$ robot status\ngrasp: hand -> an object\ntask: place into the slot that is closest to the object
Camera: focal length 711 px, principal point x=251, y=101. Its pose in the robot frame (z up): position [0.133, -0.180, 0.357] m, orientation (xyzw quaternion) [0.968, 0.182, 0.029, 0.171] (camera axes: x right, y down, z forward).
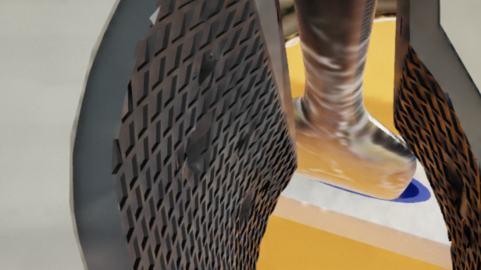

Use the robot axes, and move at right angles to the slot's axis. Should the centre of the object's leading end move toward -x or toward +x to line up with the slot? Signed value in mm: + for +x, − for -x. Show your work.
Move to the right ≈ 6.8 mm, along [0.90, 0.43, 0.09]
Move toward the bottom of the picture ≈ -10.2 mm, along [0.29, -0.72, 0.63]
x: 6.8 × 0.9 + -10.2 × 0.29 = 3.2 mm
Answer: 3.2
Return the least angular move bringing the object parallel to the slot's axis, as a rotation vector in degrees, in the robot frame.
[0, -1, 1]
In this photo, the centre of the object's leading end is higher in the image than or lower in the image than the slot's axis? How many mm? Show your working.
Leading end at x=333, y=184, slot at x=353, y=174
Gap along the axis ≈ 30.8 mm
Pushed straight in, it lands at x=334, y=204
Its miss has a component of 29.8 px toward the bottom of the picture
Scale that way ≈ 2.93 px/mm
Offset = 29.8 / 2.93 = 10.2 mm
Answer: Lower, 10.2 mm
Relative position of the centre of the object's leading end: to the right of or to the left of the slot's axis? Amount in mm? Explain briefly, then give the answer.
Leading end at x=333, y=184, slot at x=353, y=174
Gap along the axis ≈ 30.8 mm
Pushed straight in, it lands at x=334, y=204
Its miss has a component of 20.4 px to the left
Scale that way ≈ 3.0 px/mm
Offset = 20.4 / 3.0 = 6.8 mm
Answer: Left, 6.8 mm
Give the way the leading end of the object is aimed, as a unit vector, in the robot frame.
[0.32, -0.54, -0.78]
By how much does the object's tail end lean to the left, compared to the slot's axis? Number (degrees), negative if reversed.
-1
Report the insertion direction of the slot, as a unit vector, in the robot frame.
[0.34, -0.54, -0.77]
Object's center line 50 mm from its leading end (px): x=333, y=139
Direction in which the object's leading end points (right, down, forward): [0.11, 0.32, 0.94]
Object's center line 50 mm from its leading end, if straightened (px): x=329, y=138
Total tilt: 1 degree
